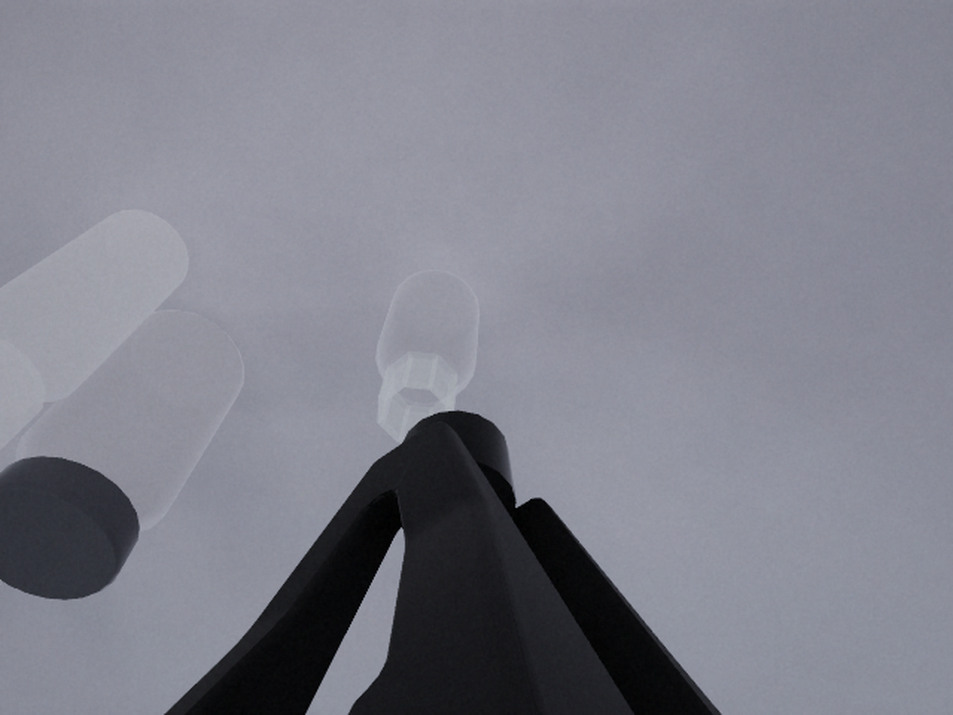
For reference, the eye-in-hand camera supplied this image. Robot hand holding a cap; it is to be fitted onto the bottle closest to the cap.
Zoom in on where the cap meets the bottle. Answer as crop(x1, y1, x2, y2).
crop(320, 280, 590, 550)
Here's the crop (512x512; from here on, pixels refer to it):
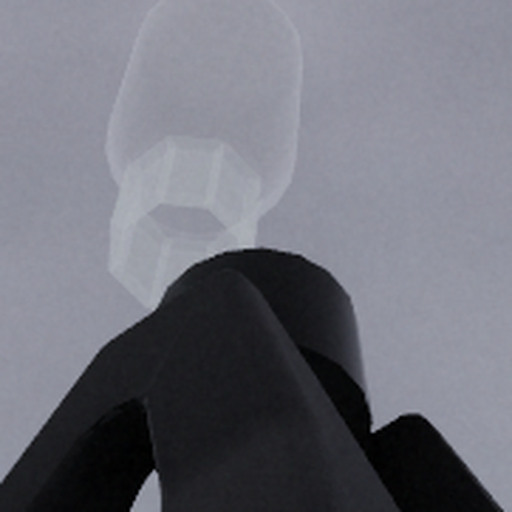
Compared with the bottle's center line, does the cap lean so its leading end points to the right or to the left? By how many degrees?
4 degrees left
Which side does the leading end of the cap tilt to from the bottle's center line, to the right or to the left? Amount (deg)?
4 degrees left
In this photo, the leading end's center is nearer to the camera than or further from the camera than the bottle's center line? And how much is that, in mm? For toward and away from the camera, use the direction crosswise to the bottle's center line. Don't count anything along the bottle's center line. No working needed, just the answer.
2.6 mm further
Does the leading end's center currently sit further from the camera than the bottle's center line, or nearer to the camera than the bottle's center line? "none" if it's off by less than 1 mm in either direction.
Further
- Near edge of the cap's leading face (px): [269, 246]
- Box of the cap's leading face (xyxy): [151, 247, 358, 413]
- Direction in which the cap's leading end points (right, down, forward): [-0.04, -0.47, 0.88]
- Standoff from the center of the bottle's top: 6.8 mm
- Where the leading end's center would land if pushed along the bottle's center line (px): [259, 289]
